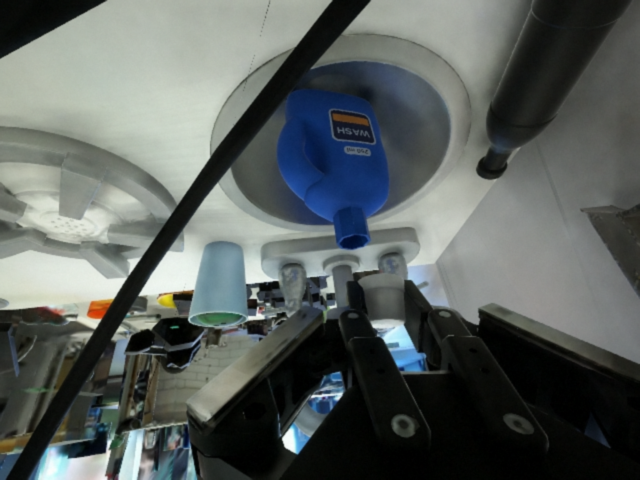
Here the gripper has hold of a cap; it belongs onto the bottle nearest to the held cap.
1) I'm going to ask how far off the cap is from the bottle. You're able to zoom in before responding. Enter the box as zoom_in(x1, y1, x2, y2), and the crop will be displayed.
zoom_in(310, 210, 460, 360)
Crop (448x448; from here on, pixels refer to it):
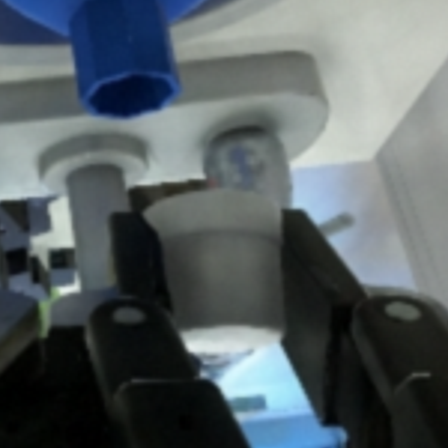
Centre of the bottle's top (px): [130, 96]
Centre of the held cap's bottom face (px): [209, 215]
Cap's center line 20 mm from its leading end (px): [220, 323]
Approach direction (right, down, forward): [-0.10, -0.87, 0.49]
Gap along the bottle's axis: 25.8 mm
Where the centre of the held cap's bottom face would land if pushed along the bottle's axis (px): [183, 93]
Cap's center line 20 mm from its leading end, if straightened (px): [232, 323]
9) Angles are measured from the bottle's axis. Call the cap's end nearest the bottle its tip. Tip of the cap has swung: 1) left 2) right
2
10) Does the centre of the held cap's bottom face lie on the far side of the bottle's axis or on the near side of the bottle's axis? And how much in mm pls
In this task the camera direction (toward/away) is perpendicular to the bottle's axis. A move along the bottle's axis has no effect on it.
Far side, 3.2 mm
